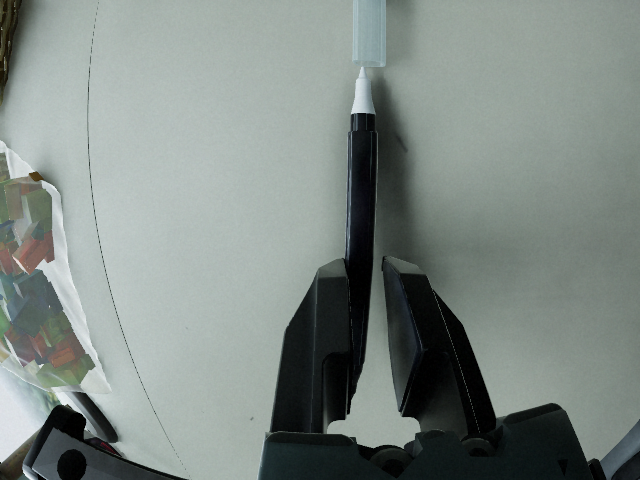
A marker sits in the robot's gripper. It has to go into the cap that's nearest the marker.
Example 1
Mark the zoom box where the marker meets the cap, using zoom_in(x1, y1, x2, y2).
zoom_in(320, 40, 420, 140)
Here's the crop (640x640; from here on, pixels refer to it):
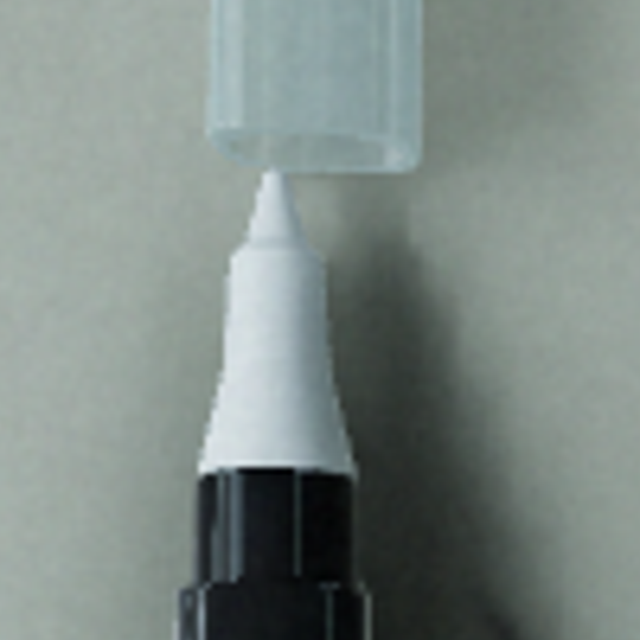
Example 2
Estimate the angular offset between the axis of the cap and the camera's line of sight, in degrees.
77°
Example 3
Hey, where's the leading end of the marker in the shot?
(276, 167)
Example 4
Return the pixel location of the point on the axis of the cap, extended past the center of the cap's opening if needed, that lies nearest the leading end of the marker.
(315, 161)
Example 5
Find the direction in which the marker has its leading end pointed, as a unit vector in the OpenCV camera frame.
[0.01, -0.97, -0.23]
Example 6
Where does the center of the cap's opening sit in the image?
(315, 151)
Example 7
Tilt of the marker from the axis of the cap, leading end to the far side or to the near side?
Far side
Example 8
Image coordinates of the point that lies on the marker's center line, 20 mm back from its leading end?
(276, 530)
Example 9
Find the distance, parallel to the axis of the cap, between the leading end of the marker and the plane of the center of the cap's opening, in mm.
0.5 mm
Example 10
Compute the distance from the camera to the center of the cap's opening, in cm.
10.4 cm
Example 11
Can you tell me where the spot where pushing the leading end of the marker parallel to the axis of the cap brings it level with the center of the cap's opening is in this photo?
(276, 158)
